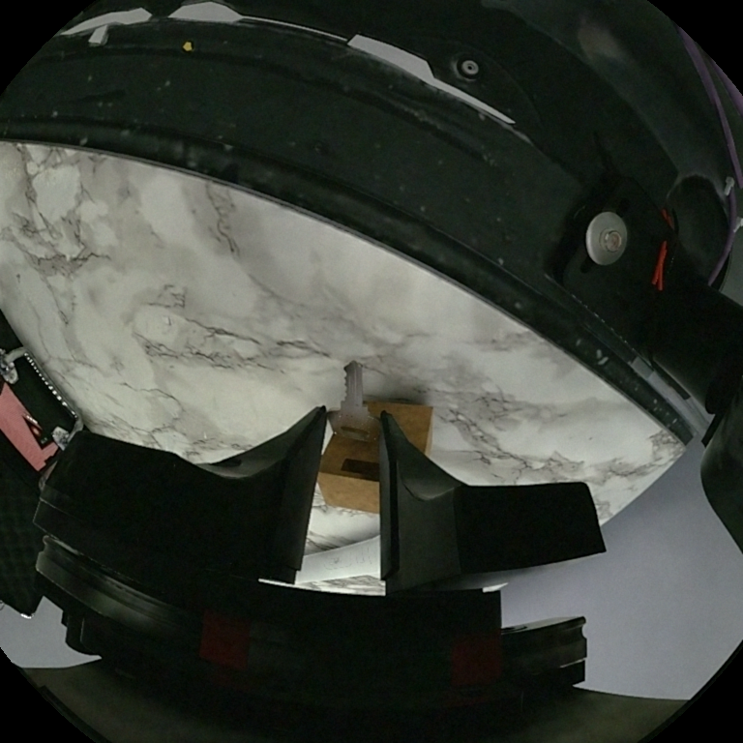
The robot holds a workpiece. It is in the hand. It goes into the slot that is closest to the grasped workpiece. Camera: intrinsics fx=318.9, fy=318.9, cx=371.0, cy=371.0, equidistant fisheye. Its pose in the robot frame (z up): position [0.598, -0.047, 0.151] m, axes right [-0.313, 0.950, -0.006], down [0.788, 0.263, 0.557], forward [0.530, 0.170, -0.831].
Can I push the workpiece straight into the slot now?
No. Tilt the workpiece's tail end 6 degrees to the left and 12 degrees further from the camera, pivoting on its leading end. Twist it 2 degrees clockwise, as seen from its tail end. Move the workpiece 6.4 mm to the right and 16.1 mm nearer to the camera. Then push it straight in.
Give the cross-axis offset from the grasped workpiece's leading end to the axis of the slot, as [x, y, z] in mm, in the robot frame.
[-3.5, 8.0, 14.9]
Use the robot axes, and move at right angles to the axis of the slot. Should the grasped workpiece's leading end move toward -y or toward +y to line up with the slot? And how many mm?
+y, 8.0 mm
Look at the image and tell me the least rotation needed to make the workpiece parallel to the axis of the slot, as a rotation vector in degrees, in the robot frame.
[4, -10, 7]
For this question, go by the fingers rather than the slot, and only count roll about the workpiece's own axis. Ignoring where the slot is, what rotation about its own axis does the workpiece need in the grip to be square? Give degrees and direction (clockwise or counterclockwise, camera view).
9° counterclockwise
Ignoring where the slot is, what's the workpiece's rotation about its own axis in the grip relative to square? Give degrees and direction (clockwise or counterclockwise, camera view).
9° clockwise
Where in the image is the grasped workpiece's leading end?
(354, 437)
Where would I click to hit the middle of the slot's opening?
(373, 468)
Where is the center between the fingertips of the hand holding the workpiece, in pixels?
(354, 406)
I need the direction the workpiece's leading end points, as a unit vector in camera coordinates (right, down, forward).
[-0.03, 0.71, 0.70]
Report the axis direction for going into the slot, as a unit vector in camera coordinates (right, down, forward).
[0.10, 0.83, 0.55]
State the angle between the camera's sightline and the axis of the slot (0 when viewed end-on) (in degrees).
39 degrees
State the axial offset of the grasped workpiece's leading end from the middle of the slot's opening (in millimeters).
7.1 mm
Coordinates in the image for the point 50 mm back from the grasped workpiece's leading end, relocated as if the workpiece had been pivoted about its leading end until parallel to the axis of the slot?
(338, 350)
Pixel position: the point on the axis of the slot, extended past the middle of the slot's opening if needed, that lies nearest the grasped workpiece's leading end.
(372, 459)
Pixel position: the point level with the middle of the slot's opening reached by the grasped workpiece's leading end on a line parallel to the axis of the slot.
(356, 447)
